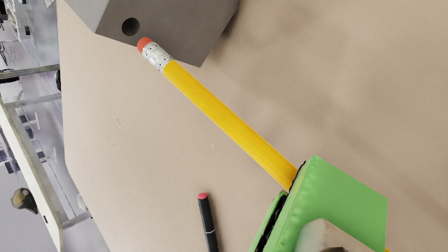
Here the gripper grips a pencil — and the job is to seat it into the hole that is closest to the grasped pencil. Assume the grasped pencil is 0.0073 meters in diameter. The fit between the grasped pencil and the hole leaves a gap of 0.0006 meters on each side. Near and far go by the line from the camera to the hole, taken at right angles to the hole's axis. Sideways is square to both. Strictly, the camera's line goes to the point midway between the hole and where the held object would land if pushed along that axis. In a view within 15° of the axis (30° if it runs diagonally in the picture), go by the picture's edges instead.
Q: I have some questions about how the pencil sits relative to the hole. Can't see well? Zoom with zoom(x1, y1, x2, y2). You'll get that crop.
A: zoom(90, 0, 230, 140)
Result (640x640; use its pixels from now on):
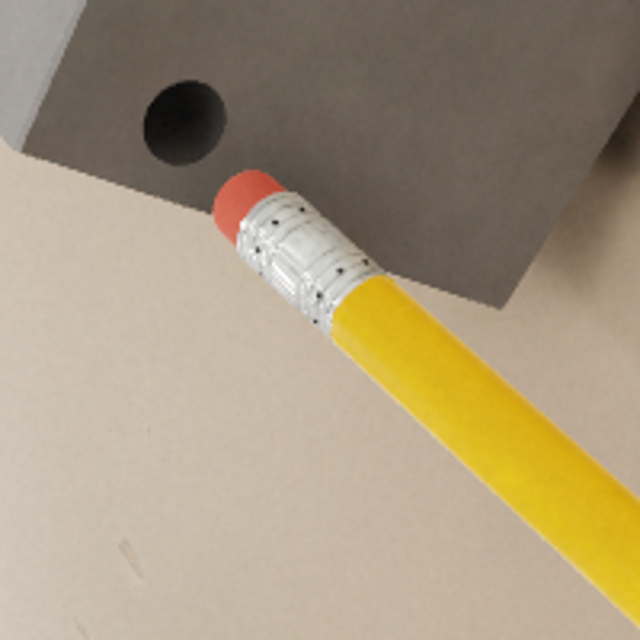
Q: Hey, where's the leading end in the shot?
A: [241, 200]
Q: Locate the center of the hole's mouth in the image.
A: [185, 124]
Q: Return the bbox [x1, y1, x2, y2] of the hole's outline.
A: [142, 80, 225, 165]
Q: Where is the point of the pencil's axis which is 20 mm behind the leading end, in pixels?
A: [390, 336]
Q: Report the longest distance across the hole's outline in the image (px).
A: 90 px
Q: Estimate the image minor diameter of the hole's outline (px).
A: 78 px
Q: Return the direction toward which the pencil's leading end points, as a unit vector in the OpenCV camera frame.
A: [-0.70, -0.65, 0.30]
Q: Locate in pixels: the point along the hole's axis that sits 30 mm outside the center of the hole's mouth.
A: [364, 298]
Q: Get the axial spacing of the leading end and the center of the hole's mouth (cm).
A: 1.60 cm
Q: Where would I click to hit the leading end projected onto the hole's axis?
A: [276, 212]
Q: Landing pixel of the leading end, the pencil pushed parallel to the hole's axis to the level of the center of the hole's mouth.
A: [150, 110]
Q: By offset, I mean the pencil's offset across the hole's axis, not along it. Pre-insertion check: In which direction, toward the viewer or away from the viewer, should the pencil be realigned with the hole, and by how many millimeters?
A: Away from the viewer, 3.6 mm
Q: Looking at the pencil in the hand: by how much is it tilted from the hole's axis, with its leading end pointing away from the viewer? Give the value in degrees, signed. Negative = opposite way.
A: -7
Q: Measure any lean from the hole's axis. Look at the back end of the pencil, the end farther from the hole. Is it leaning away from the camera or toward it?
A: Away
